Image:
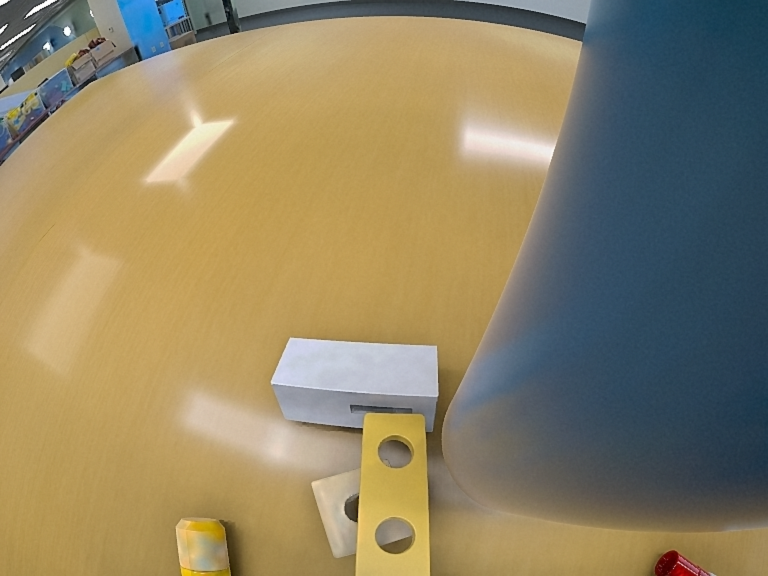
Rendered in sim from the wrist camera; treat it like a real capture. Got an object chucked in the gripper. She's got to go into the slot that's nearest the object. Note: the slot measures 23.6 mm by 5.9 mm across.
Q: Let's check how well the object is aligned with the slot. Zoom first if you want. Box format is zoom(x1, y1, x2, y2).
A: zoom(300, 296, 580, 576)
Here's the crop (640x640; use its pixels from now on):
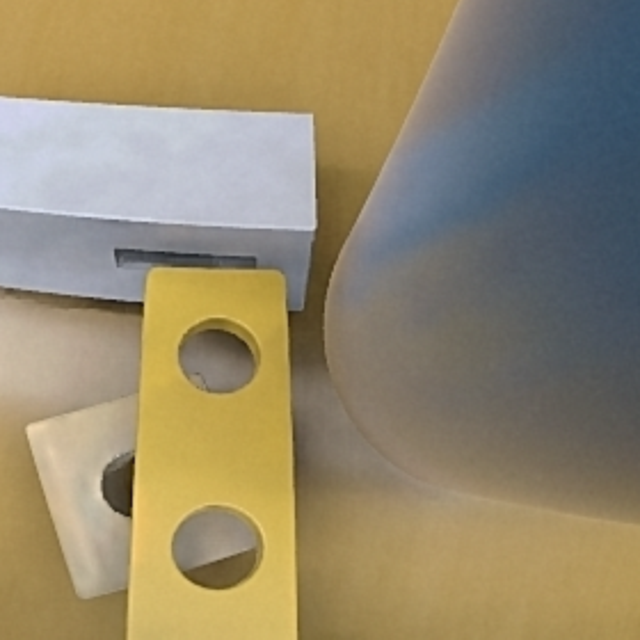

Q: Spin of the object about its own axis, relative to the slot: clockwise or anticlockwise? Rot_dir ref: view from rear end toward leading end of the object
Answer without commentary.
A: clockwise

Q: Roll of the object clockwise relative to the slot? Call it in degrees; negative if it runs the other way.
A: 7

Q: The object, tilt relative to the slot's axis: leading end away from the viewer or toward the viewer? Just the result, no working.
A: toward

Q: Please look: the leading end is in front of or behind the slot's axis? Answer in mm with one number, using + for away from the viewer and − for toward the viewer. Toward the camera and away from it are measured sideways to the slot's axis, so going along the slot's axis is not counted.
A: -0.6

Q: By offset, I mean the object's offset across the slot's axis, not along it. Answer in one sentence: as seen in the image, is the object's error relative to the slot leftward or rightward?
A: Its error is rightward.

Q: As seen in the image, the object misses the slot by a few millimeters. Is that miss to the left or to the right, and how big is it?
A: To the right, 5.3 mm

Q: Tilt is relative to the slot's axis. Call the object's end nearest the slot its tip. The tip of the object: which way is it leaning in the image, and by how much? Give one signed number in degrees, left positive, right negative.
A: 4°

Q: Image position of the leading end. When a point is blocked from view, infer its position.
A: (216, 272)

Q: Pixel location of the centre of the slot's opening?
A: (185, 263)

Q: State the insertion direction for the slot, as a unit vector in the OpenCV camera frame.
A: [0.09, -0.55, 0.83]

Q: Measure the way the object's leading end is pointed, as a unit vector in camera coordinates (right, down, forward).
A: [0.03, -0.67, 0.74]

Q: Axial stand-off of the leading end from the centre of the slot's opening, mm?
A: 1.5 mm

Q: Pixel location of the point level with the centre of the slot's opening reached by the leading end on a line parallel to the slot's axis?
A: (217, 264)
